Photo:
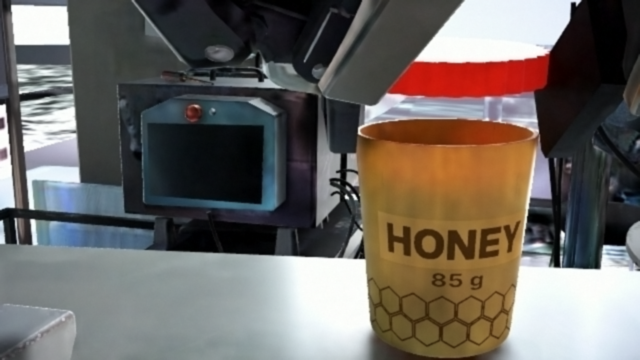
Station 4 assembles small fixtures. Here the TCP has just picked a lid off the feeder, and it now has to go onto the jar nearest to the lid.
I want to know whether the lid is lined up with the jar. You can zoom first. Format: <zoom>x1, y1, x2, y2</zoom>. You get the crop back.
<zoom>290, 0, 640, 350</zoom>
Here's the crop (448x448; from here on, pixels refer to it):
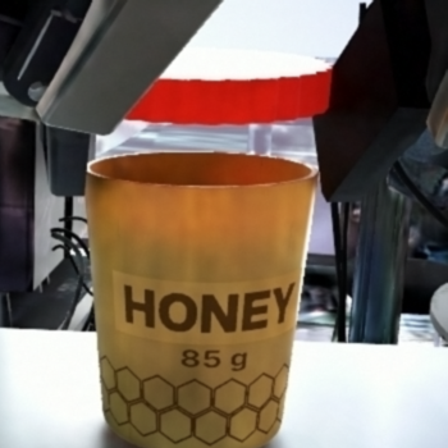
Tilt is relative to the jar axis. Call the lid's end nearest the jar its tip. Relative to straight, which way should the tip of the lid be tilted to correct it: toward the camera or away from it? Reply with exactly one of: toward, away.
toward
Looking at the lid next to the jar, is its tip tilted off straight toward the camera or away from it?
Its tip is tilted off away from the camera.
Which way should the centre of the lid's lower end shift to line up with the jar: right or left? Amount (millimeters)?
1 mm right
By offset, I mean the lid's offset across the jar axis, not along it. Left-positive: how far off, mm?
1 mm
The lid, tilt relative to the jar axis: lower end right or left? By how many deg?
1° left
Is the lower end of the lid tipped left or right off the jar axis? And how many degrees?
1° left
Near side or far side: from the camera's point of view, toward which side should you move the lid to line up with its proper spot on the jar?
Near side
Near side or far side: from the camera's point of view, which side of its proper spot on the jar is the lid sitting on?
Far side
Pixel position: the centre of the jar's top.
(198, 166)
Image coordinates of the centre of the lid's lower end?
(197, 101)
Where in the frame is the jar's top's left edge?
(82, 163)
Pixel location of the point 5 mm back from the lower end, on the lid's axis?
(198, 75)
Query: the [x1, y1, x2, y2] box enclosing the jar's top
[81, 150, 319, 186]
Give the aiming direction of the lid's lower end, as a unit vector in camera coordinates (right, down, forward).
[0.01, 0.95, 0.31]
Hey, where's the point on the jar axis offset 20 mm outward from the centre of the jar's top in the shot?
(202, 61)
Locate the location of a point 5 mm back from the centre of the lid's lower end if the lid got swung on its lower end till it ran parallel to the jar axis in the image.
(198, 75)
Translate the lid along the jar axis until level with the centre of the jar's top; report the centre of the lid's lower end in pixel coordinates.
(194, 163)
